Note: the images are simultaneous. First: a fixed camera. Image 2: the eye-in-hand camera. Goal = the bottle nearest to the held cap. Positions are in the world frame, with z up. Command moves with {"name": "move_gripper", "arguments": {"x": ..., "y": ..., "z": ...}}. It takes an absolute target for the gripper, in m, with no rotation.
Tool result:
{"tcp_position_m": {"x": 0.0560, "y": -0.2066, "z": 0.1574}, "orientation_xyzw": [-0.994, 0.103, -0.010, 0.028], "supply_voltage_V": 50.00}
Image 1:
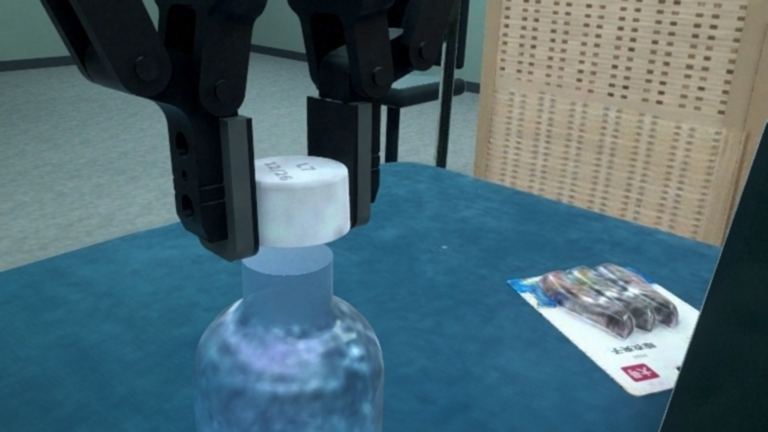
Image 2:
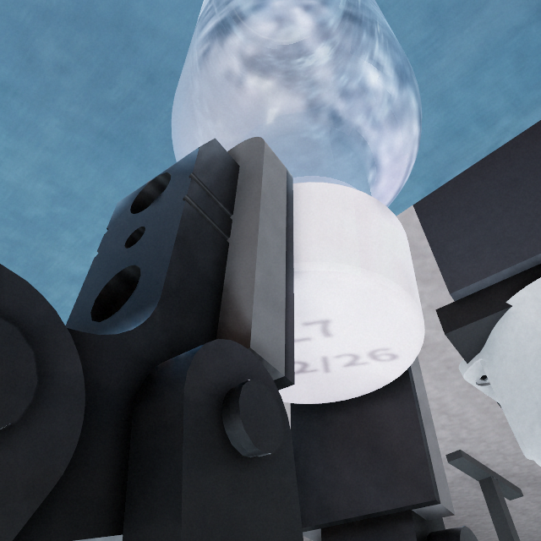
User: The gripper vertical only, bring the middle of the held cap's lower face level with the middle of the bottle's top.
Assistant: {"name": "move_gripper", "arguments": {"x": 0.0560, "y": -0.2066, "z": 0.1492}}
